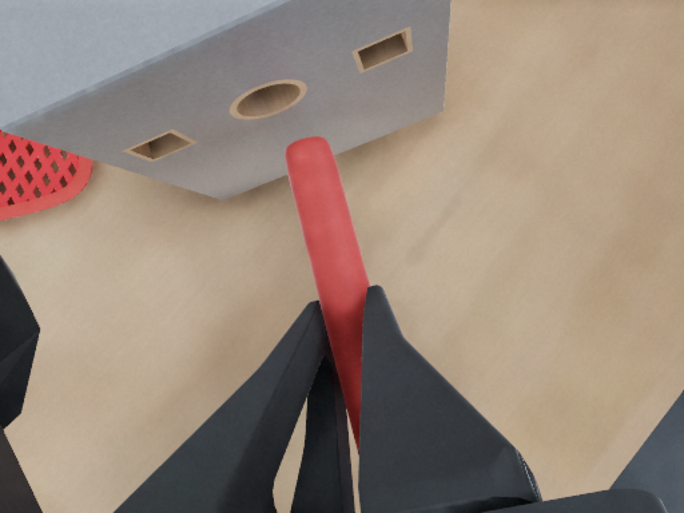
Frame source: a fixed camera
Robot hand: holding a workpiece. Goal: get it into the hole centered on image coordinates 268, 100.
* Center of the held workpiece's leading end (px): (305, 144)
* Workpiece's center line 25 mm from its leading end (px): (329, 235)
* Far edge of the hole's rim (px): (273, 112)
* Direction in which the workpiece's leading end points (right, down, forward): [-0.25, -0.96, 0.09]
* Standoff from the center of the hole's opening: 10.4 mm
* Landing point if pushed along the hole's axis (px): (292, 108)

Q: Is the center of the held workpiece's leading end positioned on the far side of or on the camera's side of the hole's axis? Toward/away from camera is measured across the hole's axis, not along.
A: Far side

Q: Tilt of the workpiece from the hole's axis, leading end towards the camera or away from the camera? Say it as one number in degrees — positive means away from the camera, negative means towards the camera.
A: +1

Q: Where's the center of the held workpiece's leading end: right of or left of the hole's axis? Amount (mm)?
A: Right, 5.1 mm
